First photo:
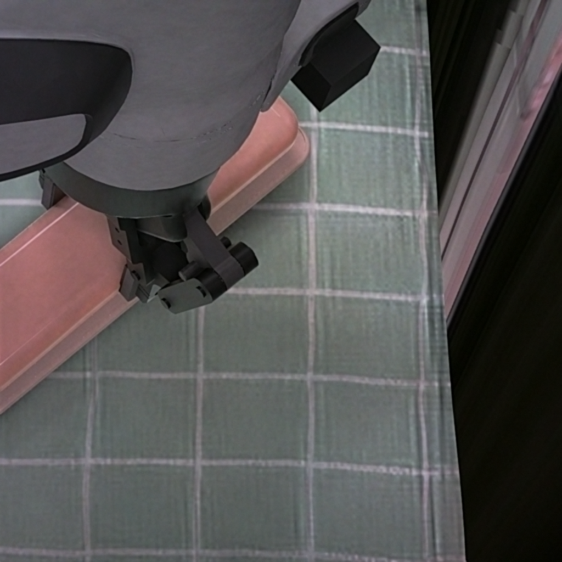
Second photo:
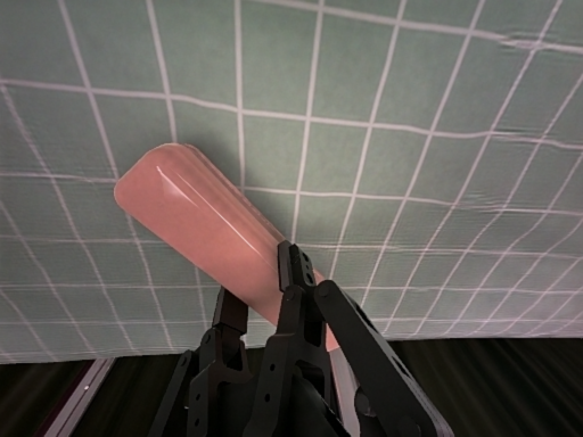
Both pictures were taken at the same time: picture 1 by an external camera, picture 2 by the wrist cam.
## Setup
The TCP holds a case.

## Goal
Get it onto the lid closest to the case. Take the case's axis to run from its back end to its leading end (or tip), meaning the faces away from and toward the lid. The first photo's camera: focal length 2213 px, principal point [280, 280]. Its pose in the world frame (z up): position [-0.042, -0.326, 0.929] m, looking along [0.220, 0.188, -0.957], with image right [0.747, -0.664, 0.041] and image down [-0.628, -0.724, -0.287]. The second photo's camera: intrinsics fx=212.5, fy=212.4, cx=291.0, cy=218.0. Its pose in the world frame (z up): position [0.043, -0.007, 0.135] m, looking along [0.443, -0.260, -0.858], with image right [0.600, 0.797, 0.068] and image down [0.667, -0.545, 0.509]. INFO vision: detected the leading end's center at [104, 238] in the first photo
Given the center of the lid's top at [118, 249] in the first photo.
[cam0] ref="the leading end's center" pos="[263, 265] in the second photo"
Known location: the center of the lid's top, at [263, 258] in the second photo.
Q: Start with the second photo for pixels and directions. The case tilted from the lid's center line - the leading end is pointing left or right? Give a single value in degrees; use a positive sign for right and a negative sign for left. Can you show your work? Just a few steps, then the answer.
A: Leading end at [263, 265]
20 mm back along its center line: [259, 286]
If it were straight, that would be at [261, 286]
The difference has a component of 2.1 px left
At about 1.55 px/mm, that's 2.1 / 1.55 = 1.4 mm
Its back end leans asin(1.4 / 20) = 4° that way, so its leading end points right
Answer: 4

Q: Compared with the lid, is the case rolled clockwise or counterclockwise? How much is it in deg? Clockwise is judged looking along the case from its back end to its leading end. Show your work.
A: Across its leading end, its midline runs from [149, 159] to [331, 328]
Matched to the lid, that would run from [148, 160] to [332, 328]
So it's rolled about 0°
Answer: 0°

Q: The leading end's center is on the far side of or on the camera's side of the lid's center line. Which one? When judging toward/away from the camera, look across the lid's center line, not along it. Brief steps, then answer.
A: The second photo: leading end at [263, 265], lid at [263, 258]
The first photo: leading end at [104, 238], lid at [118, 249]
Let g be the gap along the axis, d the offset away from the second photo's camera, and s the offset to the right in the second photo
s ≈ 0.6 mm
In the second photo it looks 4.5 mm out along the axis: 0.66 g + 0.75 d = 4.5
In the first photo it looks -5.3 mm across the axis (right is positive): 0.99 d + 0.15 s = -5.3
Solving: g = 13.0 mm, d = -5.4 mm
Answer: camera's side

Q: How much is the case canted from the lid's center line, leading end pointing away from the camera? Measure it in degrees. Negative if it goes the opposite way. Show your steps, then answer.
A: If it were straight, the case would be seen about 43° from end-on
It's seen about 43° from end-on
Its back end leans 43 - 43 = 0°
Answer: 0

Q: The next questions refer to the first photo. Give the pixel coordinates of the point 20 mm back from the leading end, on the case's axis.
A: [102, 227]

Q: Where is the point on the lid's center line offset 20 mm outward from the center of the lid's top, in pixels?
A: [116, 235]

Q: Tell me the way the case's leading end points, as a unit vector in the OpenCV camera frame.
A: [-0.04, 0.22, 0.97]

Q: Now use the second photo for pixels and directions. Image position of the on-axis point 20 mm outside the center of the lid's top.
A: [261, 277]

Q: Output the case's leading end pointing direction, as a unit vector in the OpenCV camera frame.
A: [0.00, -0.50, 0.86]

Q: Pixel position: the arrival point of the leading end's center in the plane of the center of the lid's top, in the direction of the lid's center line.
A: [264, 253]

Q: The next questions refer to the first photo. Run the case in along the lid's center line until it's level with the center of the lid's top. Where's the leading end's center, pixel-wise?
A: [105, 248]
